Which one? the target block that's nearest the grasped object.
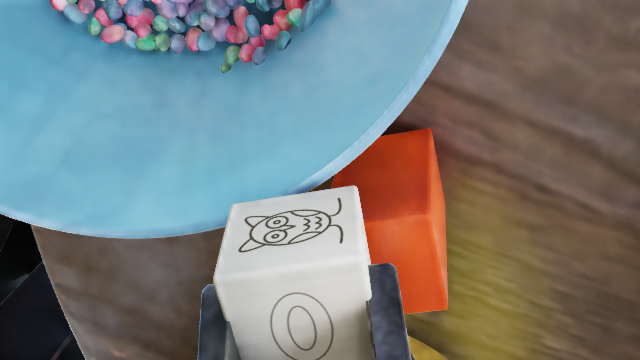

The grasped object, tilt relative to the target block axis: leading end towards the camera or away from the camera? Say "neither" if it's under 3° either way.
neither

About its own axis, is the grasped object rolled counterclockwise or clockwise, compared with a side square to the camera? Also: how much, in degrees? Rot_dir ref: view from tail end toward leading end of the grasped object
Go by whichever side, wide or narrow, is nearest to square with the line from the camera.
Counterclockwise, 13°

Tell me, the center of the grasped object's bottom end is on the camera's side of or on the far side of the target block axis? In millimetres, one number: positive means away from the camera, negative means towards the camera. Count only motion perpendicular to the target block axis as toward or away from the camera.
-7

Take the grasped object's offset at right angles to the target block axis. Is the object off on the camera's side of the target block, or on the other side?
the camera's side

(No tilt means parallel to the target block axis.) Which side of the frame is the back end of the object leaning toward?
Right

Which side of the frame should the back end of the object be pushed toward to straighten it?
Left

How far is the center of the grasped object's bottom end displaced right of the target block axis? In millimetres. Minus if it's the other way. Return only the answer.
-20

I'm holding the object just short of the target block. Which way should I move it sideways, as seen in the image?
Right.

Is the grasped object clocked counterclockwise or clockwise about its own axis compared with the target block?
Clockwise

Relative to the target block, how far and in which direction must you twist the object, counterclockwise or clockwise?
Twist it 4° counterclockwise.
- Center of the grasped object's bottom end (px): (305, 246)
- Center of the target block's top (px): (383, 271)
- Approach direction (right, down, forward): [0.16, -0.43, 0.89]
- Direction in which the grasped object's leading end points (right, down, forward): [0.00, -0.46, 0.89]
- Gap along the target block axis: 8 mm
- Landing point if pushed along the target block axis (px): (311, 229)
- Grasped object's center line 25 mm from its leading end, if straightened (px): (283, 309)
